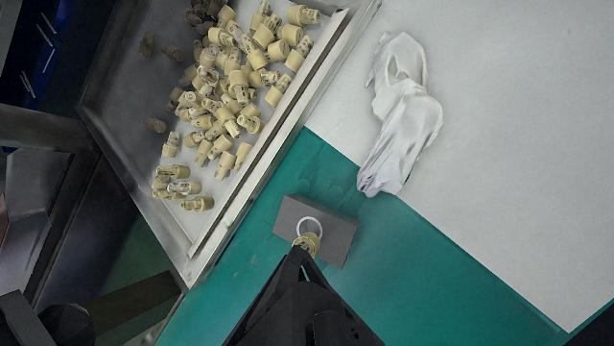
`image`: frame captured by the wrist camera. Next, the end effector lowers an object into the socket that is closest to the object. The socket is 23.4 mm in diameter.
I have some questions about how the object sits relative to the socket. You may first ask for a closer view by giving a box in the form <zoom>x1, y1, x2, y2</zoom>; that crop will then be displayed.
<zoom>270, 180, 370, 280</zoom>
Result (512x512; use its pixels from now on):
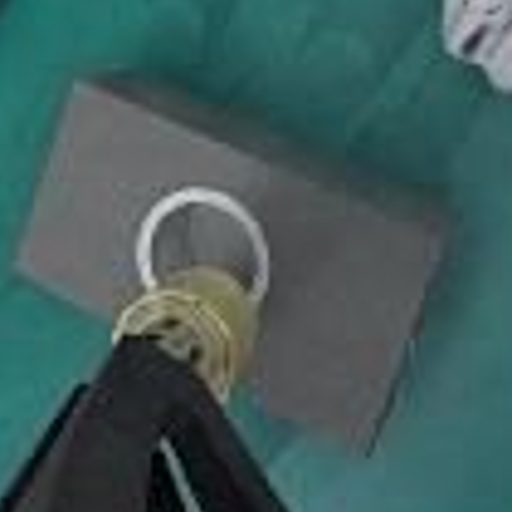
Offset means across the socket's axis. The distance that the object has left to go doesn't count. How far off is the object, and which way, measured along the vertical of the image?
8.0 mm toward the bottom
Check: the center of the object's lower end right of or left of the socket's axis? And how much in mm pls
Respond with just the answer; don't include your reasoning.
Right, 5.1 mm
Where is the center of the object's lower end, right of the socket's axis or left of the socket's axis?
Right
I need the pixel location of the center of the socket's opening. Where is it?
(201, 259)
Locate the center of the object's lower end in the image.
(206, 318)
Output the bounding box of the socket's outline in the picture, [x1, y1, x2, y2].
[148, 201, 256, 317]
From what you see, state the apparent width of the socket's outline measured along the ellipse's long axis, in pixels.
119 px
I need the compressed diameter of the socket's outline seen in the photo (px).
105 px
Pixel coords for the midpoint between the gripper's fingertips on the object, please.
(134, 380)
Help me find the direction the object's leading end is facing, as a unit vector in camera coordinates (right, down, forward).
[0.31, 0.00, 0.95]
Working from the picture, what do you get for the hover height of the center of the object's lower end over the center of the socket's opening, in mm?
11.2 mm
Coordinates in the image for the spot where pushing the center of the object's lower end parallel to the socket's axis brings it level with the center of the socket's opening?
(225, 302)
